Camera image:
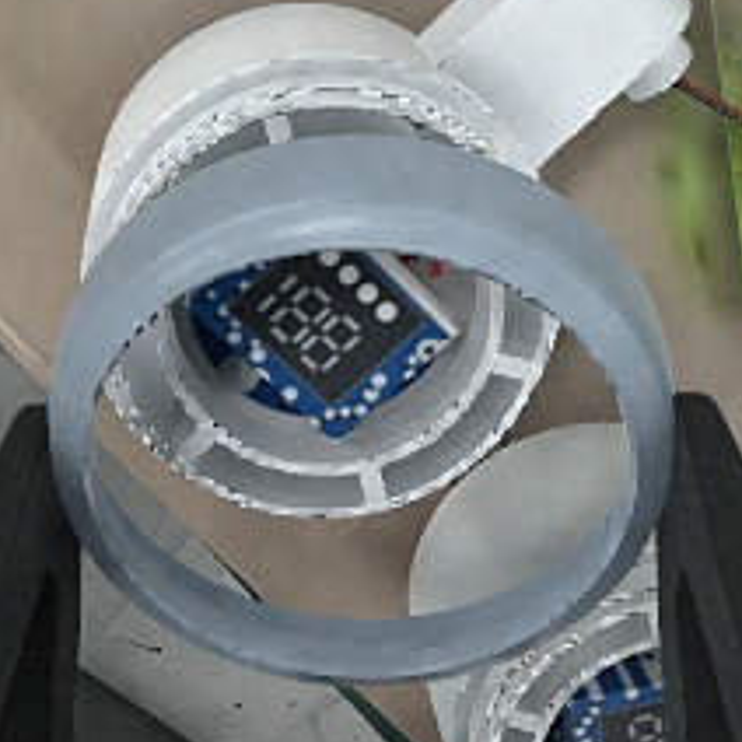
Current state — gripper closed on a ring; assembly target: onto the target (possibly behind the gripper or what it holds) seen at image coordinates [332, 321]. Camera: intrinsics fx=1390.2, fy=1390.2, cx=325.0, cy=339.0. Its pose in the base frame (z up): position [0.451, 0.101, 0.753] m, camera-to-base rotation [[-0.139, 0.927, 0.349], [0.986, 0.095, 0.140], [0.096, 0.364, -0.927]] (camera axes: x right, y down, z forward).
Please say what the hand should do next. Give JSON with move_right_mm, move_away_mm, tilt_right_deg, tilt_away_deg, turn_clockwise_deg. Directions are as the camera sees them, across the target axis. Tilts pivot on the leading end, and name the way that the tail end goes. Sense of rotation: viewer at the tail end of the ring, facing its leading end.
{"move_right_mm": -0.3, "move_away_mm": -0.8, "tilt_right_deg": 11, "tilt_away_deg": -10, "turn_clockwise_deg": 0}

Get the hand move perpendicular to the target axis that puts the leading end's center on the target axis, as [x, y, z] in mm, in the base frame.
[-0.6, -0.6, 0.0]

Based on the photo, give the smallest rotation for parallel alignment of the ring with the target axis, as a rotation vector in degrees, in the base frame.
[-6, -14, 0]
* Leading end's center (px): (360, 410)
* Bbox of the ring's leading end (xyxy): [58, 133, 670, 627]
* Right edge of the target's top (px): (551, 258)
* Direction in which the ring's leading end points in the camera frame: [0.05, -0.56, 0.83]
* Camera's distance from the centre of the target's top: 15.8 cm
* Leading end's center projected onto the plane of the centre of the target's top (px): (336, 326)
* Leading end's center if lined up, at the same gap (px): (355, 404)
